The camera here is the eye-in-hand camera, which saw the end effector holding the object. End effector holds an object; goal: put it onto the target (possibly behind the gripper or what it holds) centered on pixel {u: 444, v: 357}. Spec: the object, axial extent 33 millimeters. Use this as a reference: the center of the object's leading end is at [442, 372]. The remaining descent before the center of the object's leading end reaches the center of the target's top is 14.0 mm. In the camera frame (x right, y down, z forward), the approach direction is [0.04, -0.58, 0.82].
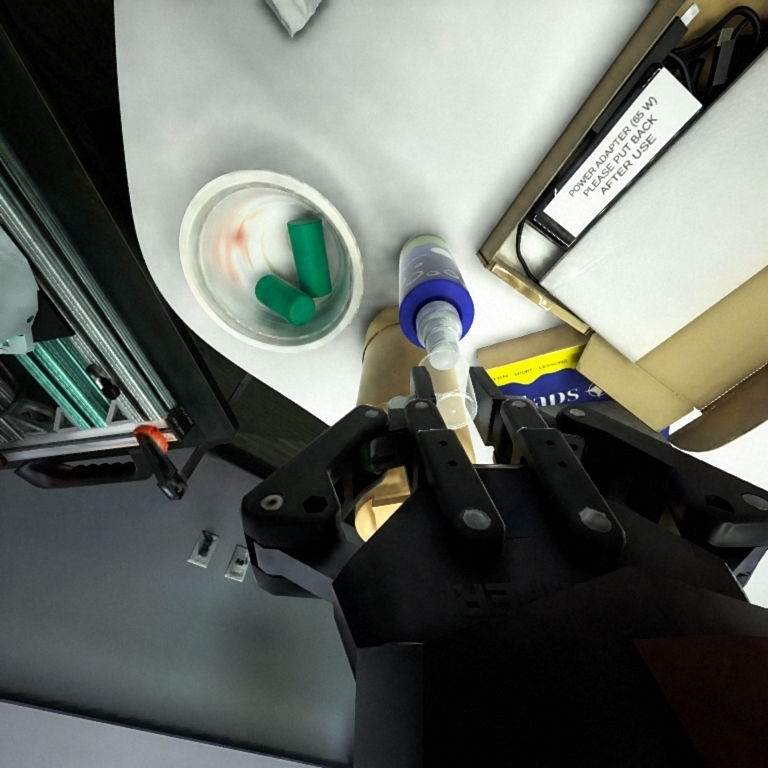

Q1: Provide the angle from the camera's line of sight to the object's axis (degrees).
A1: 32.6 degrees
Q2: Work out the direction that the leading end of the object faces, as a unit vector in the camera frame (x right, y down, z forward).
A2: [-0.01, -0.54, 0.84]
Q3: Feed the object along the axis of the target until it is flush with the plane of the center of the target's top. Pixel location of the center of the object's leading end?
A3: [439, 358]
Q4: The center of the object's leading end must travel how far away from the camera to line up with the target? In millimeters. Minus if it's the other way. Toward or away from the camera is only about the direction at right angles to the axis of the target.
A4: -0.6
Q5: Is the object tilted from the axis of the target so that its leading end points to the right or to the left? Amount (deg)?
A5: left, 3.5 degrees
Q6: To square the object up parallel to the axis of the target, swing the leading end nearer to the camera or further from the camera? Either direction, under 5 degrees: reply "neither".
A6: neither
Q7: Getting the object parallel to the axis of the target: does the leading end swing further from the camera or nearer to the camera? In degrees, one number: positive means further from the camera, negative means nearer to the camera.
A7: -1.4
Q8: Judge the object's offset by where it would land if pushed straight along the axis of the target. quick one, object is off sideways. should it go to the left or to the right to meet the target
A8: to the right
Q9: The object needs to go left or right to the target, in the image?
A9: Right
